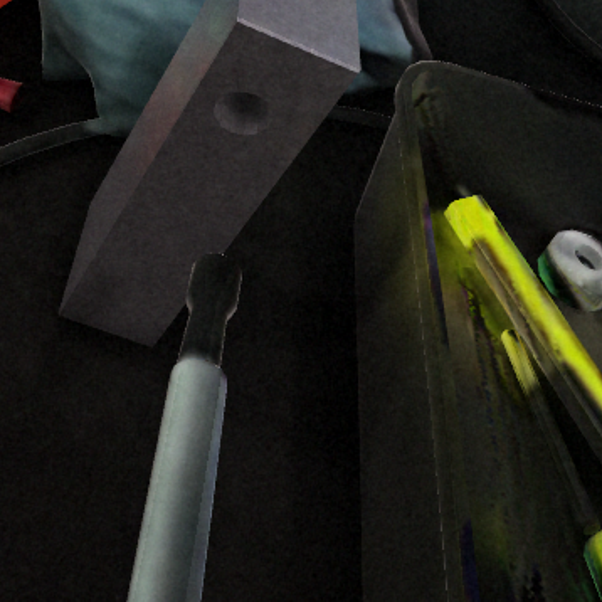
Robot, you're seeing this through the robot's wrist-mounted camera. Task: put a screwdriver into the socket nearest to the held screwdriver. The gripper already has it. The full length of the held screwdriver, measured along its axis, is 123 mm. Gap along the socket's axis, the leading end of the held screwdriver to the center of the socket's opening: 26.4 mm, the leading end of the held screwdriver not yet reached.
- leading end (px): (217,268)
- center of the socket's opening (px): (243,114)
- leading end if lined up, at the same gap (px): (226,269)
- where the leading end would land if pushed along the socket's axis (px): (236,113)
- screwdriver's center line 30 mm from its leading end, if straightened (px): (183,558)

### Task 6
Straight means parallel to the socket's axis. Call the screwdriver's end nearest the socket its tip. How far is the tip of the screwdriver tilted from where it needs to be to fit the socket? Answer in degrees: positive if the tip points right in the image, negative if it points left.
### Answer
+2°

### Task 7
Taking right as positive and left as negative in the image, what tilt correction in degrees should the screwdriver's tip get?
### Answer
-2°

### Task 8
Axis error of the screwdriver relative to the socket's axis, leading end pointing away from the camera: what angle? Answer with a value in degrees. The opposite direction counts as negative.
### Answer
5

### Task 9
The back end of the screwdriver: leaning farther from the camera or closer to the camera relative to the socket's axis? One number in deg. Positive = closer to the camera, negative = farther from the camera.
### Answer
5

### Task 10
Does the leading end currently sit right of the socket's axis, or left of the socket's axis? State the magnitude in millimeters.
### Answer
left, 1 mm

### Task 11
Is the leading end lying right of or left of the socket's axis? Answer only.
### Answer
left
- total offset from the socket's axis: 1 mm
